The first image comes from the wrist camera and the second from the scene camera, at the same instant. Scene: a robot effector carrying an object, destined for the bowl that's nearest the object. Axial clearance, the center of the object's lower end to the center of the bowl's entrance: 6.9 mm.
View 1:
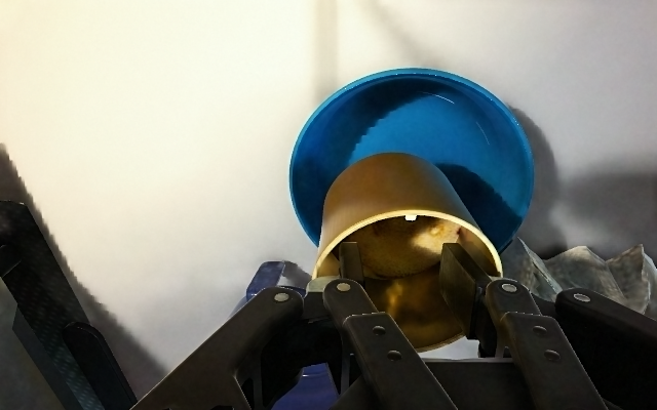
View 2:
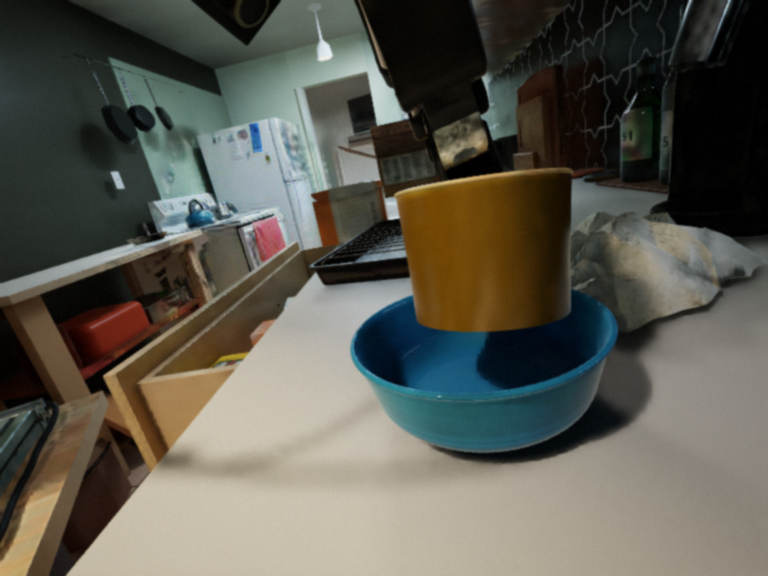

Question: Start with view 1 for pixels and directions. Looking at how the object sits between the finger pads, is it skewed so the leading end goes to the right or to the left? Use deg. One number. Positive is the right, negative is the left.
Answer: 1.5
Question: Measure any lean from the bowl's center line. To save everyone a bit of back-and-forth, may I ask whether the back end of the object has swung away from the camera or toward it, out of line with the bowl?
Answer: Away
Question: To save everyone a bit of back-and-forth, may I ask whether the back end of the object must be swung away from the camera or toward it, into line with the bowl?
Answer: Toward
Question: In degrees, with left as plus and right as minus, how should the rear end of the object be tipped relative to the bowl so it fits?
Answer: +8.7°
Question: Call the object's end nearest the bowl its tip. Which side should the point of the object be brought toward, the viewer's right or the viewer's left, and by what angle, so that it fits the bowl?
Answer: The viewer's right, 8.7°
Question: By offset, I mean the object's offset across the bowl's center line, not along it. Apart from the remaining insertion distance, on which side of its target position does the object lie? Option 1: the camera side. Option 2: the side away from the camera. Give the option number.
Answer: 2
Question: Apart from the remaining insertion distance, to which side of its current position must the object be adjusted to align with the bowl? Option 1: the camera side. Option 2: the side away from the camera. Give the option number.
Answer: 1
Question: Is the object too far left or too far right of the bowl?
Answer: left
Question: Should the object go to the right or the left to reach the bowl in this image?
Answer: The right
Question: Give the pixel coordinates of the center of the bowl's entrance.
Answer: (404, 192)
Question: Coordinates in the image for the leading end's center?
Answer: (388, 213)
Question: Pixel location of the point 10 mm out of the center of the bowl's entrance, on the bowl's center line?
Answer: (404, 201)
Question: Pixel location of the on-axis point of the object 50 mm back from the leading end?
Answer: (403, 283)
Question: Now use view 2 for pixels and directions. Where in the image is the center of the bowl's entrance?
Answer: (471, 321)
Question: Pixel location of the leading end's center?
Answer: (489, 311)
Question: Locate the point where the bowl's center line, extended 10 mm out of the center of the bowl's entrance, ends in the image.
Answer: (468, 302)
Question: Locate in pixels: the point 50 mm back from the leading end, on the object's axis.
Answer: (481, 197)
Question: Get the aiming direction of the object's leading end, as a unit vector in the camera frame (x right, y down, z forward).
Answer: [0.12, 0.98, 0.17]
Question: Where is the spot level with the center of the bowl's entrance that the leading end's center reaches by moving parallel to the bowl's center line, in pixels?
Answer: (491, 326)
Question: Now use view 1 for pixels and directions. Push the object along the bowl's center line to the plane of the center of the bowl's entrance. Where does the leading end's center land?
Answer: (389, 206)
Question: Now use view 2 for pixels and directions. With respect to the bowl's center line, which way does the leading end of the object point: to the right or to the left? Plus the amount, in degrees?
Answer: left, 2.7 degrees
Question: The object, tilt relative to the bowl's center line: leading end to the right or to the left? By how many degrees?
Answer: left, 2.7 degrees
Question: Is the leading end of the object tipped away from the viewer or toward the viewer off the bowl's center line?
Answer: toward
